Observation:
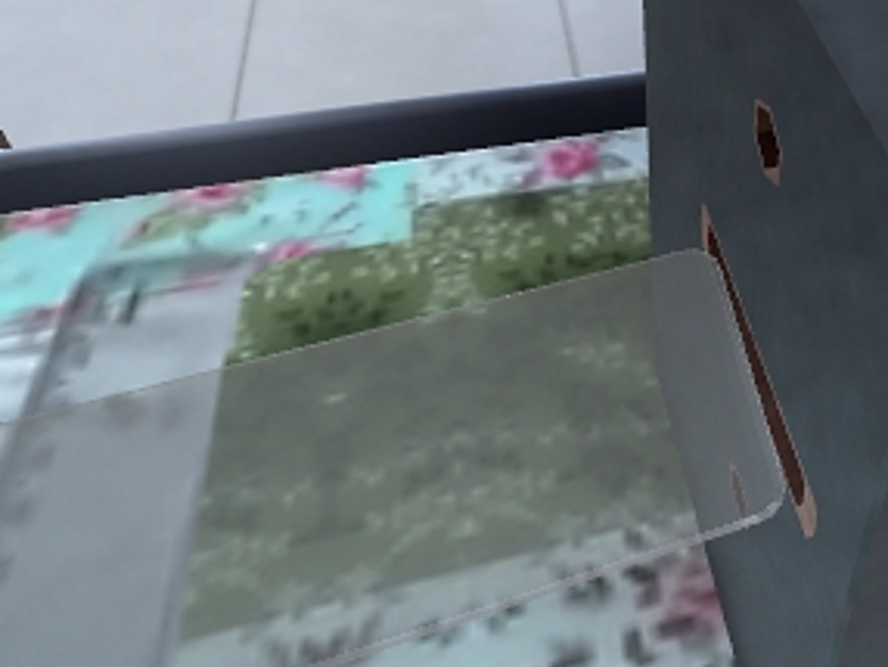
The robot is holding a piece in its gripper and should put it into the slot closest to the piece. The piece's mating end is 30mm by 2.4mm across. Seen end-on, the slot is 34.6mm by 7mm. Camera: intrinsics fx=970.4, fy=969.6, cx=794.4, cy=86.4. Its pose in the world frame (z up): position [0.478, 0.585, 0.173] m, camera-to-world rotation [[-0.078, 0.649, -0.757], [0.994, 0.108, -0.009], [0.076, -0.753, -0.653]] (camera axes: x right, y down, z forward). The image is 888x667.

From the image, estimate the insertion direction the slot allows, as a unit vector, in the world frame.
[-0.40, 0.91, 0.00]
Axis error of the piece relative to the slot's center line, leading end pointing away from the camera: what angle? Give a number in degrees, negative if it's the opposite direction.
-4.6
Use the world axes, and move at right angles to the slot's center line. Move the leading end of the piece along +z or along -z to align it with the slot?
-z
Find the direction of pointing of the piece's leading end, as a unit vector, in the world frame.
[-0.39, 0.92, 0.08]
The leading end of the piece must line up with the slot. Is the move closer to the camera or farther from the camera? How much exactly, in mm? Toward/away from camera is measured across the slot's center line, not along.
farther, 4 mm
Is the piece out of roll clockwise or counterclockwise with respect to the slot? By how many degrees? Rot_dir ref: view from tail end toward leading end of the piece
clockwise, 12.0°
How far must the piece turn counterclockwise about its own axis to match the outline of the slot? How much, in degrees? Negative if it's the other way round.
12.0
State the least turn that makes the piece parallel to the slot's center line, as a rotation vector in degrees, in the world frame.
[-4, -2, 1]
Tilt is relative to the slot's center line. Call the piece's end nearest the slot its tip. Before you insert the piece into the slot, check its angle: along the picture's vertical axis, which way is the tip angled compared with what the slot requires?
Up
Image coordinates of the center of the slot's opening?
(750, 354)
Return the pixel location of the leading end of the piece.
(749, 367)
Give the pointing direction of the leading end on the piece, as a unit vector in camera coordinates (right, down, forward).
[0.95, -0.21, 0.23]
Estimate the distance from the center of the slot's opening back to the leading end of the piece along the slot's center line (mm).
1 mm
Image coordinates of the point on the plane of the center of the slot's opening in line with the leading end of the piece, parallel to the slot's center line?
(761, 364)
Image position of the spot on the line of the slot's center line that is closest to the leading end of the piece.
(739, 356)
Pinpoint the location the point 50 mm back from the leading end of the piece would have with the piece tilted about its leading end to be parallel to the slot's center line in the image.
(217, 505)
